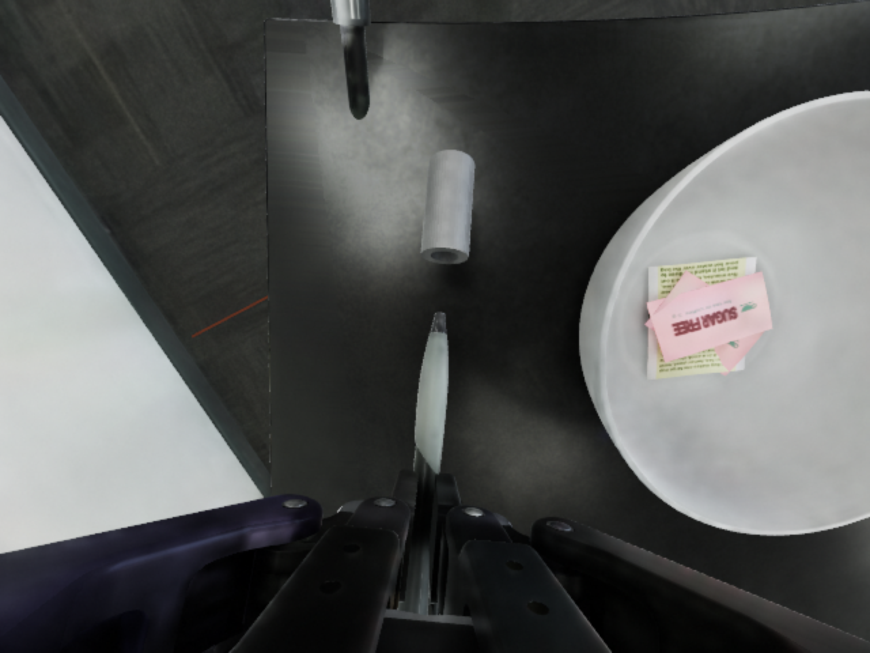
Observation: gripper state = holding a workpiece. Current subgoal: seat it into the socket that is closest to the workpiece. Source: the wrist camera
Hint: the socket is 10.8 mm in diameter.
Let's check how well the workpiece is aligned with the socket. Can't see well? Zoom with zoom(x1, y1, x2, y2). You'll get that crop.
zoom(380, 230, 550, 400)
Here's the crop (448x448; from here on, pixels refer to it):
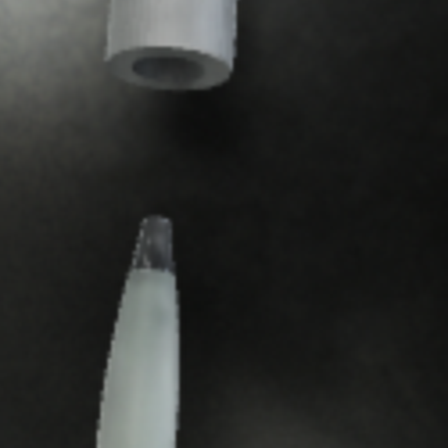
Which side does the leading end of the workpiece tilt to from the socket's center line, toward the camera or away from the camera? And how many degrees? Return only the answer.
Away, 6 degrees
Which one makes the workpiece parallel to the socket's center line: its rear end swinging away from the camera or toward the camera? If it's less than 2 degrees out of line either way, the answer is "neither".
Away
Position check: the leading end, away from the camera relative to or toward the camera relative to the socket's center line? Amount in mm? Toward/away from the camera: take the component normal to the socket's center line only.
Away, 5.7 mm
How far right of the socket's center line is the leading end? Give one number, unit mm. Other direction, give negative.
0.0
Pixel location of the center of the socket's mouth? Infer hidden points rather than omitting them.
(168, 69)
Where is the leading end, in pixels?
(157, 219)
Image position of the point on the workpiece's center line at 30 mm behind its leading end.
(137, 425)
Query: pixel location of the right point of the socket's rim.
(206, 72)
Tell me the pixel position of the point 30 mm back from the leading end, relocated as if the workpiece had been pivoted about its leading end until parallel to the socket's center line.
(141, 425)
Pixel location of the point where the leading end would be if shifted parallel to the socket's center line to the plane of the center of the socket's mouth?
(167, 82)
